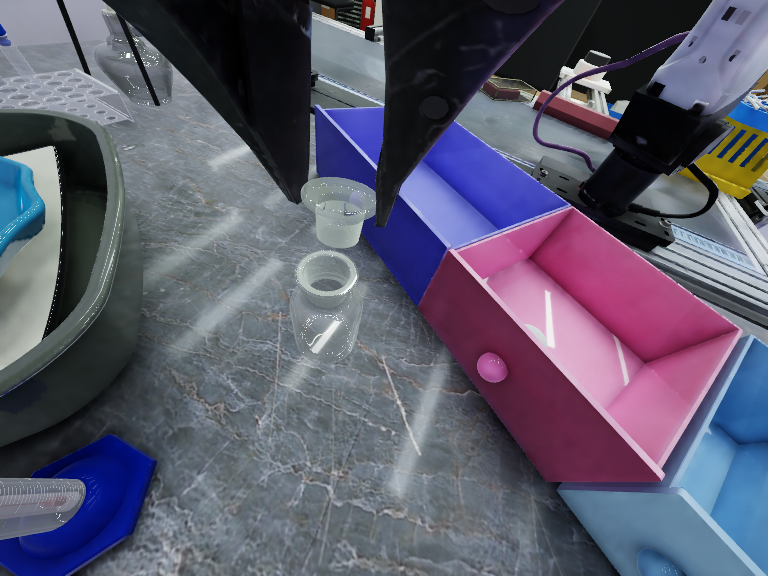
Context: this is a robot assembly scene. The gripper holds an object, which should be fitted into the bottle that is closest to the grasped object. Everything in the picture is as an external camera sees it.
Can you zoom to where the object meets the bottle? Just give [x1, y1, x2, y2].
[240, 160, 410, 330]
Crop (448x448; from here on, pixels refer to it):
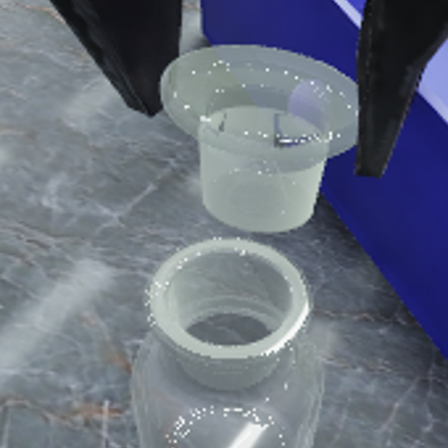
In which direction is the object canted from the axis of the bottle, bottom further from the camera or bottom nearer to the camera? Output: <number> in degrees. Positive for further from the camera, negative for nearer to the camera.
-9.3
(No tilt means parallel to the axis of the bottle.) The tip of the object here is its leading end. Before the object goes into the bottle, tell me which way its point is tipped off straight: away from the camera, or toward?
Toward
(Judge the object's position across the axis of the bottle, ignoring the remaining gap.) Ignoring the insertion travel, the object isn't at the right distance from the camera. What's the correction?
Bring it closer to the camera.
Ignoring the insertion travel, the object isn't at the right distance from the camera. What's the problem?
It's too far from the camera.
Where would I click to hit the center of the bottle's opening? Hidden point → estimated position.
x=229, y=295
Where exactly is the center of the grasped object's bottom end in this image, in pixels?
x=258, y=199
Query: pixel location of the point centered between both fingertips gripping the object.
x=253, y=144
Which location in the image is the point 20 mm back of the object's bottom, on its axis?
x=267, y=108
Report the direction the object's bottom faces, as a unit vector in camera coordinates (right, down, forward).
[-0.20, 0.71, 0.68]
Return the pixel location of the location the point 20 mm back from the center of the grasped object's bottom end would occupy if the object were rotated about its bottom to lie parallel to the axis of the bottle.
x=263, y=117
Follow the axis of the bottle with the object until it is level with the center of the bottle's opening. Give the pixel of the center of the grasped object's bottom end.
x=256, y=244
